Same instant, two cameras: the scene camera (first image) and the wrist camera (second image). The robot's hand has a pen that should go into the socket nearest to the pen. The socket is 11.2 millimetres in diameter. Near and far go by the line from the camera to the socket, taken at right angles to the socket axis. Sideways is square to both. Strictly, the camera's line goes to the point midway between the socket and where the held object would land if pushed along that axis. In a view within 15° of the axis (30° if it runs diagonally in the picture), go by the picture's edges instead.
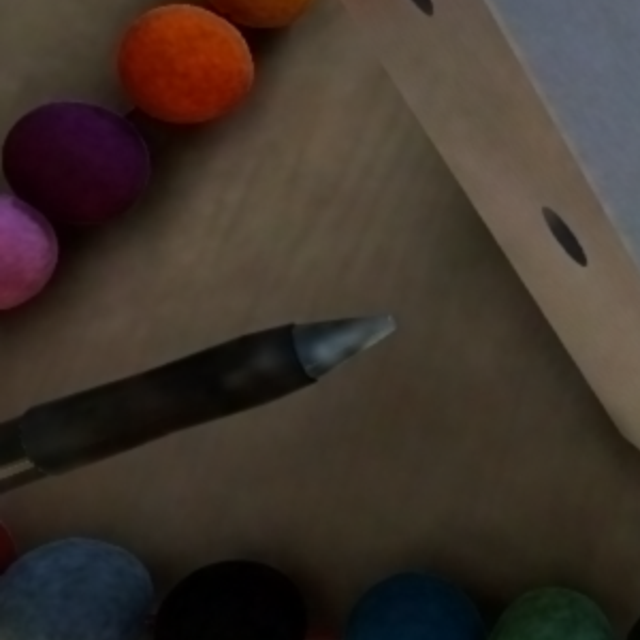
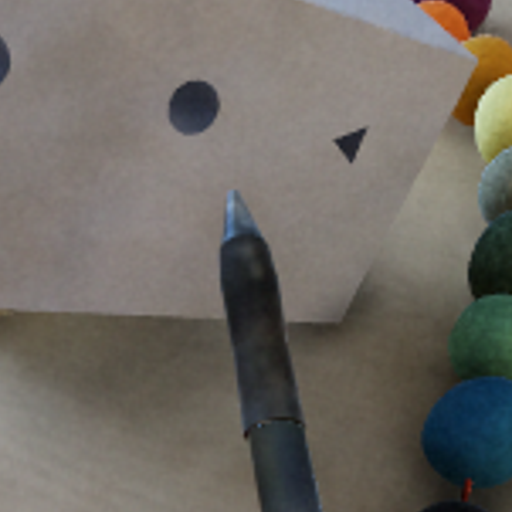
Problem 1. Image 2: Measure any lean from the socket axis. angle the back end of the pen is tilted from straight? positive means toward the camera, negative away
-2°
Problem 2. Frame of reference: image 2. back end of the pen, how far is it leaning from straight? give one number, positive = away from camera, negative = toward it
+2°
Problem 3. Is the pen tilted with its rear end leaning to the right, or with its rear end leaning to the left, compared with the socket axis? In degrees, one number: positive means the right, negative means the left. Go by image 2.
-21
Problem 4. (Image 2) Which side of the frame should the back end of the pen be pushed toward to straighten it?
Right
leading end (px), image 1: (393, 321)
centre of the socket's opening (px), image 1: (564, 236)
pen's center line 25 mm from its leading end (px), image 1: (223, 382)
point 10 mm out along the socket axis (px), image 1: (511, 274)
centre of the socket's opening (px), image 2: (193, 108)
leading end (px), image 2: (233, 193)
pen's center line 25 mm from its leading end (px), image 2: (254, 306)
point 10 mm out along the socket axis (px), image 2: (214, 134)
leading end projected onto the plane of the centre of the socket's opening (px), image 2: (174, 114)
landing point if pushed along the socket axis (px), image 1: (546, 214)
